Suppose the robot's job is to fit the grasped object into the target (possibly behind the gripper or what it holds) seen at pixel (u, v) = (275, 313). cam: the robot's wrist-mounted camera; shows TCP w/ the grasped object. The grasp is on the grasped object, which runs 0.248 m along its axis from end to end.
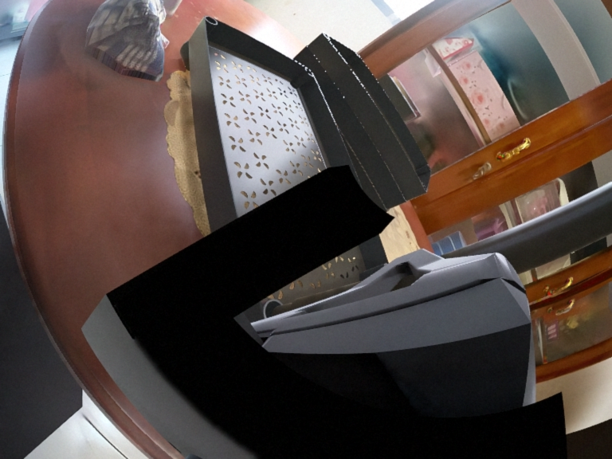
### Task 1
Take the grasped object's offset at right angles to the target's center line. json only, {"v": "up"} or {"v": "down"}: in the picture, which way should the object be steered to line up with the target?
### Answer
{"v": "up"}
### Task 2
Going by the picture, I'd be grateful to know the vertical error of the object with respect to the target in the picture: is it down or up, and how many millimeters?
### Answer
Down, 3 mm
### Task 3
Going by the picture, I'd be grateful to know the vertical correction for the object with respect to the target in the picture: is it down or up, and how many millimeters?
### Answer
Up, 3 mm
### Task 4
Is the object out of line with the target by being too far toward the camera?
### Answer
No
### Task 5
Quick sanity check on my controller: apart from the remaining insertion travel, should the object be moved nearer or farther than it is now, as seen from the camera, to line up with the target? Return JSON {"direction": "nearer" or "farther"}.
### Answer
{"direction": "nearer"}
